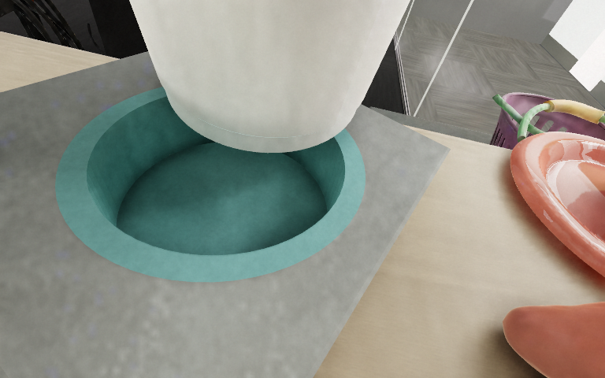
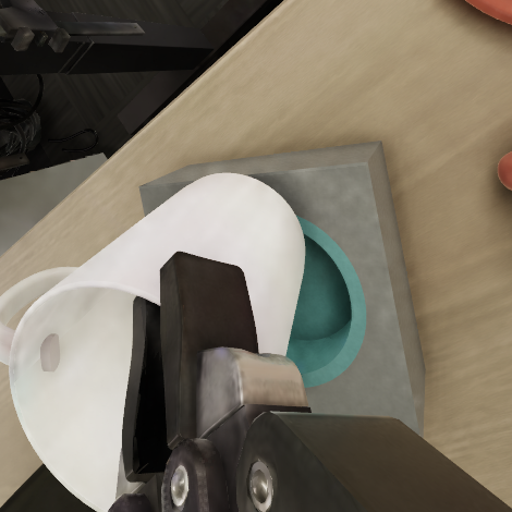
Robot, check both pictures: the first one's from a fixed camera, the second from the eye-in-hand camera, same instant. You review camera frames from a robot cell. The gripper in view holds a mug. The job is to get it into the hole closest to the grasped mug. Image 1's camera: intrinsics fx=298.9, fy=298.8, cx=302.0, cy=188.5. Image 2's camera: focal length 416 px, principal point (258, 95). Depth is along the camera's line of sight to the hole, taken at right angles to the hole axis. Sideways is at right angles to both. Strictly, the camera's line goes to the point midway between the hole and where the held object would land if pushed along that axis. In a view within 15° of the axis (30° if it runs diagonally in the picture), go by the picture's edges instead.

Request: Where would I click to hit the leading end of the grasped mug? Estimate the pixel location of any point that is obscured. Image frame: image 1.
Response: (267, 81)
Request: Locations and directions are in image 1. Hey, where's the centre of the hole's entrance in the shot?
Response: (228, 150)
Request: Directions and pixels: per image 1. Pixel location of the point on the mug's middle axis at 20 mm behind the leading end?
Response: (270, 23)
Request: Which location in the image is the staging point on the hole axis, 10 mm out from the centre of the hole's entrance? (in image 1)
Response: (227, 122)
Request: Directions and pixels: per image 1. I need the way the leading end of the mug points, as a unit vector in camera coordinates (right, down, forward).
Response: [-0.15, 0.54, 0.83]
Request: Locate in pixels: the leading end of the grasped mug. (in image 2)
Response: (234, 241)
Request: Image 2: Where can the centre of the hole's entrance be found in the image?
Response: (275, 298)
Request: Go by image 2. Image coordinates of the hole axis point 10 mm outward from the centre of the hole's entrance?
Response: (267, 311)
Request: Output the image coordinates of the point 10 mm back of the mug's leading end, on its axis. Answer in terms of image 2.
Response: (226, 254)
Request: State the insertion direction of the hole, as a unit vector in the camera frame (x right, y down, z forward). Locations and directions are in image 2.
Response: [0.39, -0.08, 0.92]
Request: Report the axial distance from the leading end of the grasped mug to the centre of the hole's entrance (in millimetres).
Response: 7 mm
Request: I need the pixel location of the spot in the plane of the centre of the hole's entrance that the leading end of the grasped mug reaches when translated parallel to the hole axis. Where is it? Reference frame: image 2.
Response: (241, 235)
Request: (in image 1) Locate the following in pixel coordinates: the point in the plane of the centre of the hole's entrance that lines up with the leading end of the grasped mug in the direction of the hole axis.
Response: (265, 99)
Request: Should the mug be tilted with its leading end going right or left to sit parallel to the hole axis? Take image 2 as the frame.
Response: right
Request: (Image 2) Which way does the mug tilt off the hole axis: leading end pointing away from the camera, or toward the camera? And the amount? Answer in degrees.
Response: toward, 0.9°
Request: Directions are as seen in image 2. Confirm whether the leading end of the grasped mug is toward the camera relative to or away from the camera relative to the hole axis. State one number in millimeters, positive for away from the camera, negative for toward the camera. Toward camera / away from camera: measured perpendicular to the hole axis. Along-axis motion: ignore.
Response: -11
